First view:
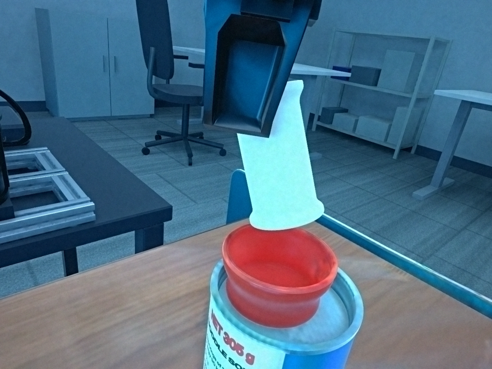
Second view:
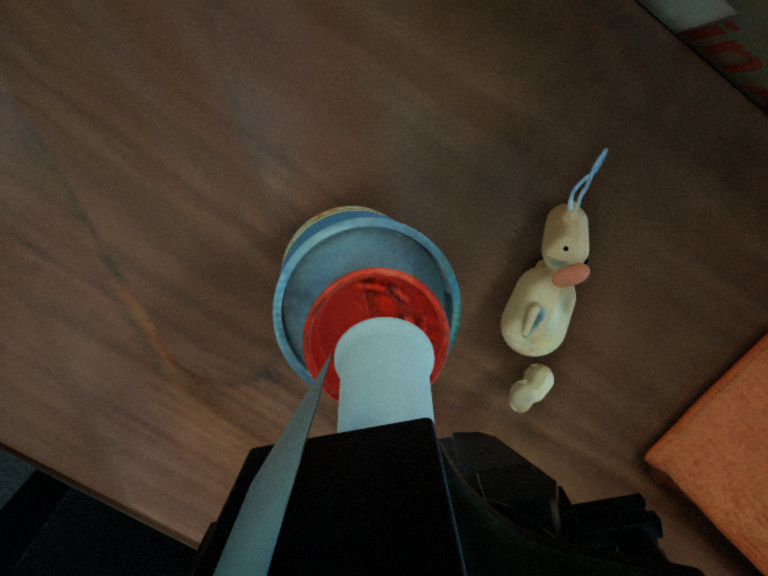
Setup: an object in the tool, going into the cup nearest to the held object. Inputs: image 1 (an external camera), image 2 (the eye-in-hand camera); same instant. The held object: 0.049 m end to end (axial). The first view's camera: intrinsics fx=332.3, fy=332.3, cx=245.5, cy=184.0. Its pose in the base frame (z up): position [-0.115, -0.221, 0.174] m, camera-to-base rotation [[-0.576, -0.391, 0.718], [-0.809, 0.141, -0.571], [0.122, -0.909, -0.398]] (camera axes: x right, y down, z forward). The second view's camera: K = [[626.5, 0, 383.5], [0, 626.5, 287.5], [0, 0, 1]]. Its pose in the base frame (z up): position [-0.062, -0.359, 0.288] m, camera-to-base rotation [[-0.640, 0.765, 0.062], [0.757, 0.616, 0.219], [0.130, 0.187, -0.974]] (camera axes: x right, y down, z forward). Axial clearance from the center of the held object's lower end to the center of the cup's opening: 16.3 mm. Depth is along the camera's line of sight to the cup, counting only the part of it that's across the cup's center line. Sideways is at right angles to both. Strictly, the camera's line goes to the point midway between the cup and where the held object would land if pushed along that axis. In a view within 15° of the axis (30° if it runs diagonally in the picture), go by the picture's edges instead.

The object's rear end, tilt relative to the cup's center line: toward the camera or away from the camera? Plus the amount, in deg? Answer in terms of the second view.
17° away
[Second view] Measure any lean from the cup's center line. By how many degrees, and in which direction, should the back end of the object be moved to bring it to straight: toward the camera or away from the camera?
17°, toward the camera
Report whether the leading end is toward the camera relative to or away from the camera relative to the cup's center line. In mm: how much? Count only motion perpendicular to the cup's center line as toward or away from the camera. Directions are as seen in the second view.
0.0 mm
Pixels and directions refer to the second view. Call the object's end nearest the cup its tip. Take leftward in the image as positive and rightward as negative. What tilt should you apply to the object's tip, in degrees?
14°
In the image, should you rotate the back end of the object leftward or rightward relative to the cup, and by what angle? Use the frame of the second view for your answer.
Rightward, 14°
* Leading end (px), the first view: (286, 216)
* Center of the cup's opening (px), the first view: (280, 250)
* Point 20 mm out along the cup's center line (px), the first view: (288, 207)
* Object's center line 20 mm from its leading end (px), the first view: (277, 166)
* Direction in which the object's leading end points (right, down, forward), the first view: [0.21, 0.96, 0.21]
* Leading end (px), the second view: (384, 356)
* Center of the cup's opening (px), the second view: (377, 341)
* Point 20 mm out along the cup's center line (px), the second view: (386, 360)
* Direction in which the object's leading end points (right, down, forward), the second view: [-0.02, -0.53, 0.85]
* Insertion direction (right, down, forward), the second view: [-0.13, -0.19, 0.97]
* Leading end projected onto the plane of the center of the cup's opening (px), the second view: (377, 341)
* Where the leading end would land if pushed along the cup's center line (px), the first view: (280, 250)
